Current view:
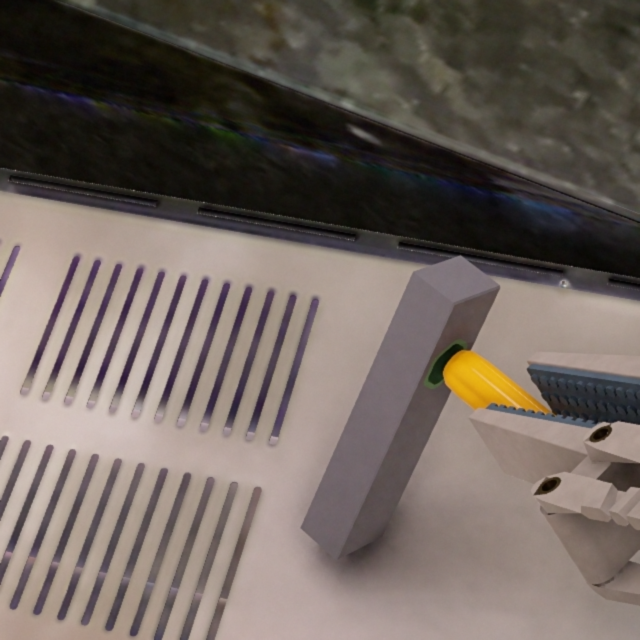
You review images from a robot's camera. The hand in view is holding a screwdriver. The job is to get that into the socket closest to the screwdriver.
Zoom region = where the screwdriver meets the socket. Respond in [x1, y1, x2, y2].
[420, 310, 530, 420]
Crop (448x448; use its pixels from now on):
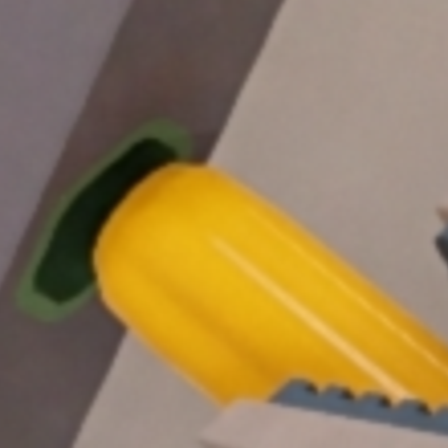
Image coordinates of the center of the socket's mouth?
(105, 220)
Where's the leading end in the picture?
(133, 212)
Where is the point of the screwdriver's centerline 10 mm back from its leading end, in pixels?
(240, 300)
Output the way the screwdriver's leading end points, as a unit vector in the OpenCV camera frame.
[-0.70, -0.59, 0.39]
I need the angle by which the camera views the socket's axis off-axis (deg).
69
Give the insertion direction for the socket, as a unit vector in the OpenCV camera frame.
[-0.70, -0.57, 0.43]
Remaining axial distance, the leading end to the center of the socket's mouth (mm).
2.5 mm
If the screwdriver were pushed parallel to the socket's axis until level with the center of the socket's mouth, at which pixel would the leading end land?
(106, 190)
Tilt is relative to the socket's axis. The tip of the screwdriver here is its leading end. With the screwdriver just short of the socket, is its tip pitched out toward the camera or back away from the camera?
Out toward the camera
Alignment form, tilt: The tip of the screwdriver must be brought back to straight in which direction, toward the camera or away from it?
The tip must be brought back 2° away from the camera.
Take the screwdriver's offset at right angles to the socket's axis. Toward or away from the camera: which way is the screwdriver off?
Toward the camera
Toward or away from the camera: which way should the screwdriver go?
Away from the camera
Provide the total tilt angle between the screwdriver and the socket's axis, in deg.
2
